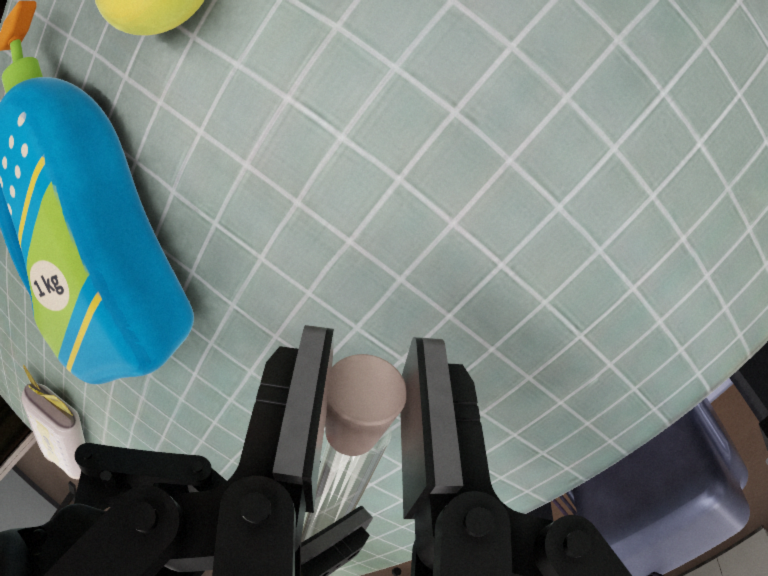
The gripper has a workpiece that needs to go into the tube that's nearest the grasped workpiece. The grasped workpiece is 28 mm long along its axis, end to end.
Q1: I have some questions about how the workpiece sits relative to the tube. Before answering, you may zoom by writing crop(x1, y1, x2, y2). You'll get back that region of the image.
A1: crop(220, 310, 420, 510)
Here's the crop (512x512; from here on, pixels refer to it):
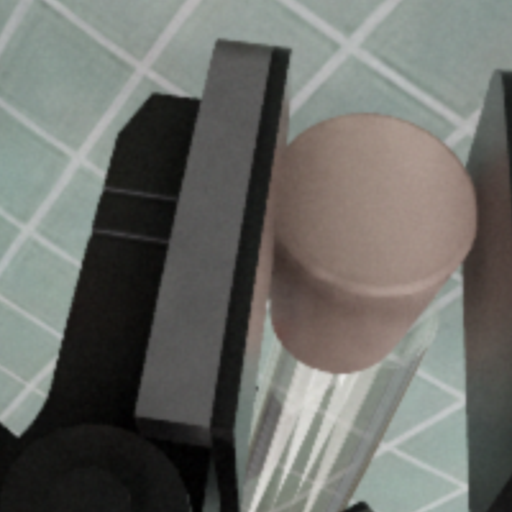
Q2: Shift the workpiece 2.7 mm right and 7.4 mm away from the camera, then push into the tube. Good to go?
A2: Not yet. Tilt the workpiece's rear end 14.5° away from the camera, pivoting on its leading end. Then make that move, and push it straight in.
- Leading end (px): (336, 313)
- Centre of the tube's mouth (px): (365, 300)
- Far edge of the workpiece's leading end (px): (357, 258)
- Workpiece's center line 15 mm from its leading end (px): (355, 256)
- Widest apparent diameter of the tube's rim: 137 px
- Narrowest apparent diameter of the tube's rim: 102 px
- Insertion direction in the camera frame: [-0.27, 0.83, 0.49]
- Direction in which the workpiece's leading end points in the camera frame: [-0.20, 0.69, 0.69]
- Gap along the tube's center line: 4.8 mm
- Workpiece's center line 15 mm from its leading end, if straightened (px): (367, 229)
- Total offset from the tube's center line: 7.9 mm
